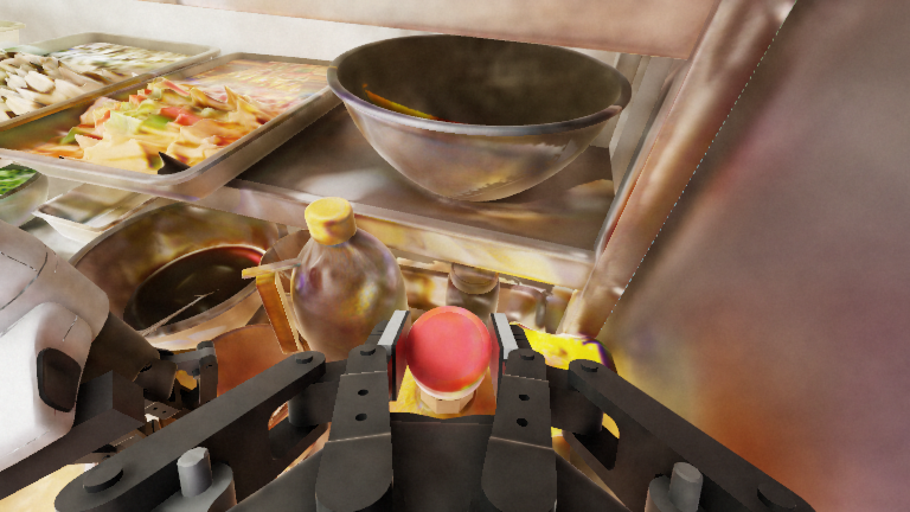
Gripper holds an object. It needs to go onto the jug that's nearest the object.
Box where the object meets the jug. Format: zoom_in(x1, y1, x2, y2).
zoom_in(350, 290, 510, 450)
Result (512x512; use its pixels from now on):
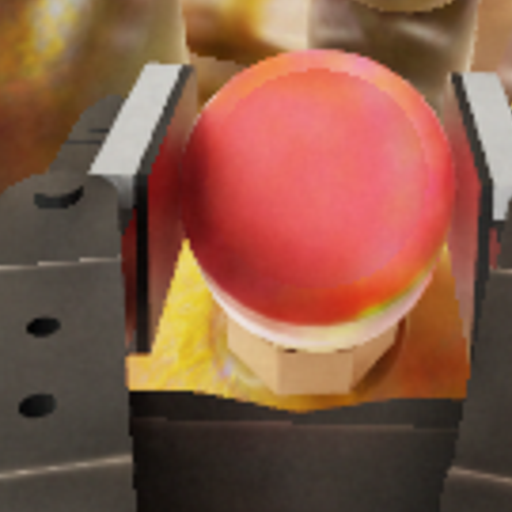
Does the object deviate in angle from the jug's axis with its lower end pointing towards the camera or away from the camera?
away
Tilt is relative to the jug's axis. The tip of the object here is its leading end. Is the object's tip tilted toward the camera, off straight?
No.
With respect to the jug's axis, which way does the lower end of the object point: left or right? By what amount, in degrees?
0.2° right
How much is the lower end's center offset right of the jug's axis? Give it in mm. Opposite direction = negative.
0
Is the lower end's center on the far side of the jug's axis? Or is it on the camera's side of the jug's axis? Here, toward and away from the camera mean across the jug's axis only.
camera's side
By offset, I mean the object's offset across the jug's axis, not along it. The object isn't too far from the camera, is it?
No, it isn't.
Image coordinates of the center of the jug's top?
(313, 265)
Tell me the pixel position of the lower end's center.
(317, 218)
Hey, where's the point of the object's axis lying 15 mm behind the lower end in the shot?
(318, 189)
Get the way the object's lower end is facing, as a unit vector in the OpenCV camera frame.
[-0.02, 0.51, 0.86]
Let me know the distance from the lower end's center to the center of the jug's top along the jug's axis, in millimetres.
25
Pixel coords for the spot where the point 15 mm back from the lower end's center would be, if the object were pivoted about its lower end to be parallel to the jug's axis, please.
(320, 161)
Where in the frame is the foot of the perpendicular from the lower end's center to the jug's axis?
(316, 185)
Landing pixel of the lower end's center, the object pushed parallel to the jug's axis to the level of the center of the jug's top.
(313, 296)
